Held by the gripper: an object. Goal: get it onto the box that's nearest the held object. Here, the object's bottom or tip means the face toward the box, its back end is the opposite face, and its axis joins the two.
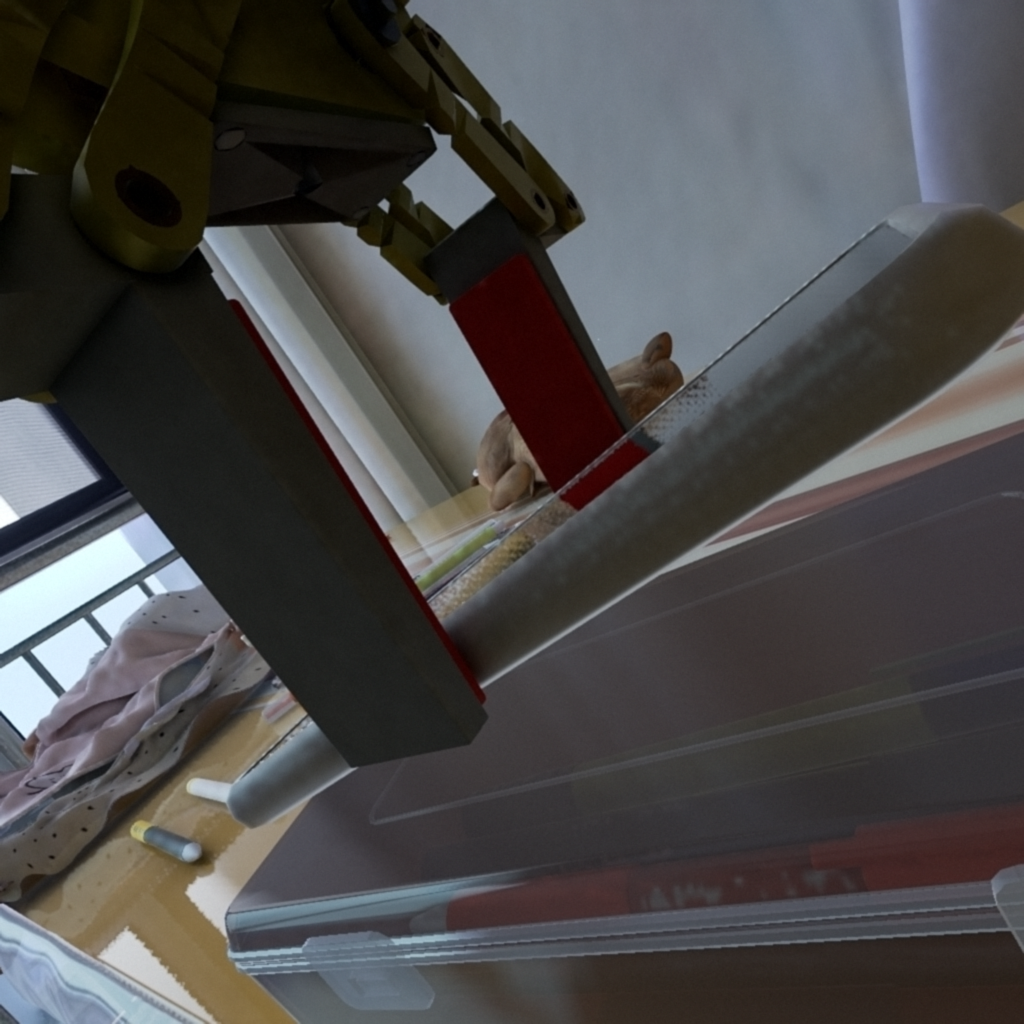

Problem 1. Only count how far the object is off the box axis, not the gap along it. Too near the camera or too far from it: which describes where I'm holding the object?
Too far from it.
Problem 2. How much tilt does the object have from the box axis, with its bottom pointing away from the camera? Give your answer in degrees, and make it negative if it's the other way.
-9.5
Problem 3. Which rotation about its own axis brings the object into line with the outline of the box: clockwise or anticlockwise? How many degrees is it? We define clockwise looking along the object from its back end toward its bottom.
anticlockwise, 3.5°
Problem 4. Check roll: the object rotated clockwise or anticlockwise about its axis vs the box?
clockwise
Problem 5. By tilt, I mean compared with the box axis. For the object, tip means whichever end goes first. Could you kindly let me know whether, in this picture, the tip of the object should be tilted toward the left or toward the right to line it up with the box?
The tip should be tilted toward the left.
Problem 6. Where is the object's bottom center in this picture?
(551, 584)
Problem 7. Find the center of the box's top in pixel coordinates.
(648, 671)
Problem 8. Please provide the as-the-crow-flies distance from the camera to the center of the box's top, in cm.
11.7 cm
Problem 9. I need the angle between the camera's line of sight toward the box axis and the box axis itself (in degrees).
61.6°
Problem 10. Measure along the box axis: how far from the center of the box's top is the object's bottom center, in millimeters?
20 mm
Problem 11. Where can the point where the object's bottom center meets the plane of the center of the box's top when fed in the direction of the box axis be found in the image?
(607, 667)
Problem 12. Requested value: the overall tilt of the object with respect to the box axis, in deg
12.4°
